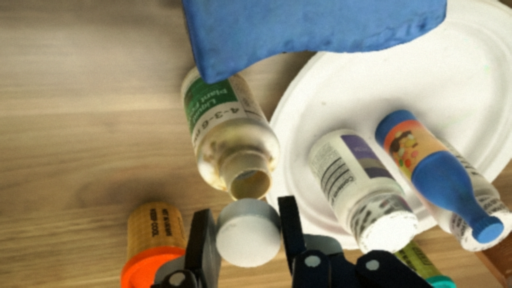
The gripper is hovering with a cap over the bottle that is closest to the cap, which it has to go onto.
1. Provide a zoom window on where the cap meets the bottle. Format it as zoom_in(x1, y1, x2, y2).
zoom_in(130, 120, 280, 270)
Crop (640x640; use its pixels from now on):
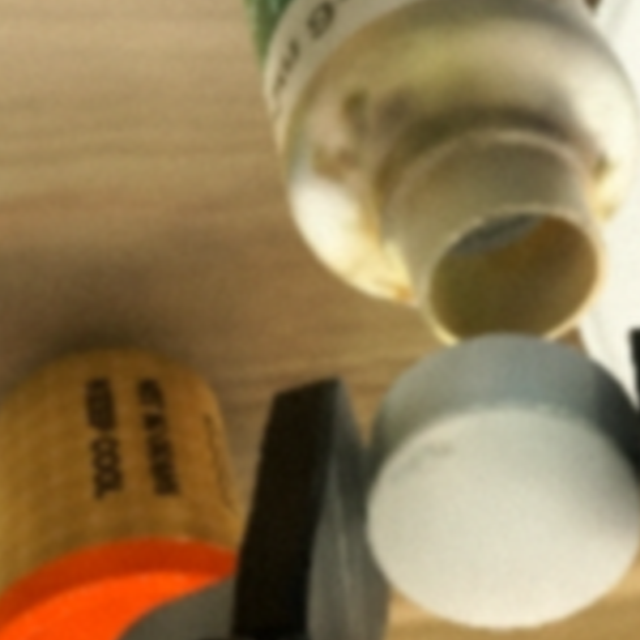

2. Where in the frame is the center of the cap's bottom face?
[506, 448]

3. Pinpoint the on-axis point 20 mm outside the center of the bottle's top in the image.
[564, 411]

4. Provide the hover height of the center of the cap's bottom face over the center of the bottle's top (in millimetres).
21.9 mm

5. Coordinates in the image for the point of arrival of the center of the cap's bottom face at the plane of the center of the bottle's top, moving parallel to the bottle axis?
[456, 304]

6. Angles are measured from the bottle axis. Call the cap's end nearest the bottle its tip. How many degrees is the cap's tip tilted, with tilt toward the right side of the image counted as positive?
11°

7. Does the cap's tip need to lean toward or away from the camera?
It needs to lean toward the camera.

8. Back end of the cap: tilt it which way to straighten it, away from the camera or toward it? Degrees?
Away from the camera, 13°

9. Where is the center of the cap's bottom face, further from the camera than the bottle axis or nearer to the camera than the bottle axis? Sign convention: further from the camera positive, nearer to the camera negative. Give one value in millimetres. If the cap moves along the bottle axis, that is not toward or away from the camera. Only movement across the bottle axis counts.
0.0
